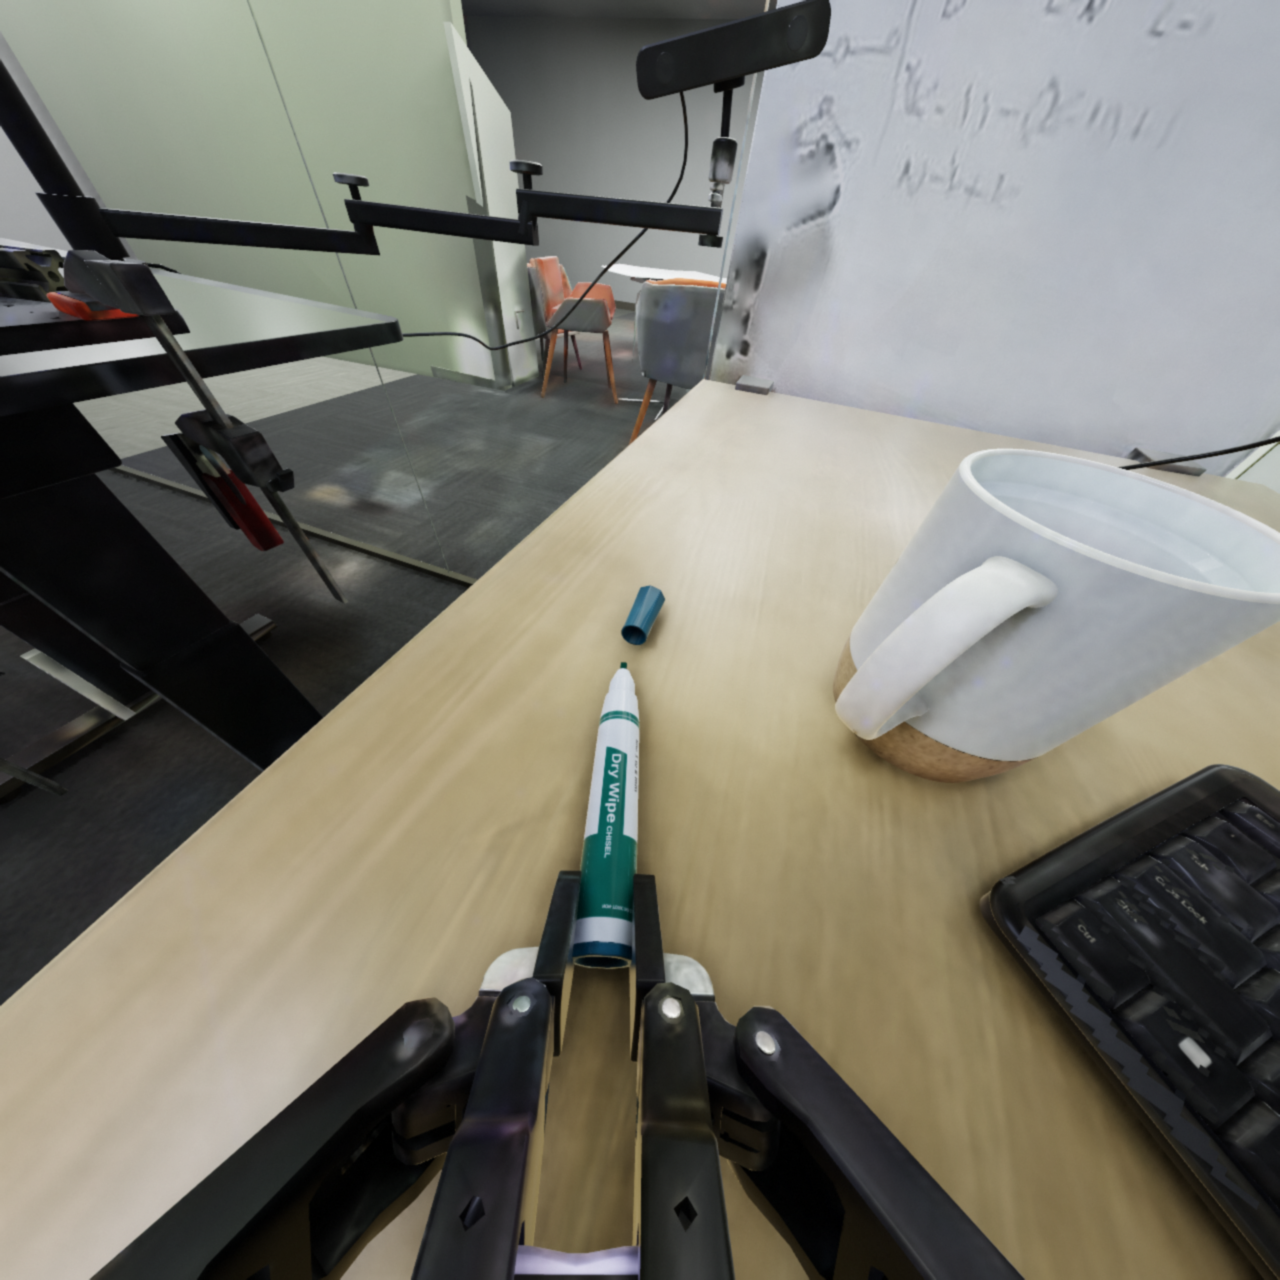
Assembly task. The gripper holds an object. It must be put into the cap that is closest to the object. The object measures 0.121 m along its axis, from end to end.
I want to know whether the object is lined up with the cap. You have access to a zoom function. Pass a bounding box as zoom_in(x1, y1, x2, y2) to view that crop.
zoom_in(560, 590, 680, 710)
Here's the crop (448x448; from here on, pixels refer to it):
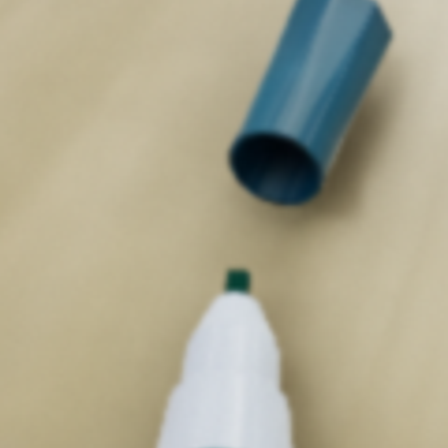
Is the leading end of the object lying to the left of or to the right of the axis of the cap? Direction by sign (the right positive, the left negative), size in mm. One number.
1.3
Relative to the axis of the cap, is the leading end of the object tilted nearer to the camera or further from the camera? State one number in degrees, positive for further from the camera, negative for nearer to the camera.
7
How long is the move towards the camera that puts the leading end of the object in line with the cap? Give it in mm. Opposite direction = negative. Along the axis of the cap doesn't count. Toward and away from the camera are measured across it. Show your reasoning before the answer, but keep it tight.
Leading end at (238, 273), cap at (275, 169)
Gap along the axis ≈ 17.7 mm
Pushed straight in, it lands at (277, 187)
Its miss has a component of 16.2 px further from the camera
Scale that way ≈ 4.73 px/mm
Offset = 16.2 / 4.73 = 3.4 mm
Final answer: 3.4
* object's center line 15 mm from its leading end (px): (232, 355)
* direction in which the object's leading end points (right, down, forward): [0.02, -0.67, 0.74]
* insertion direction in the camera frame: [0.29, -0.67, 0.69]
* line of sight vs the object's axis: 46 degrees
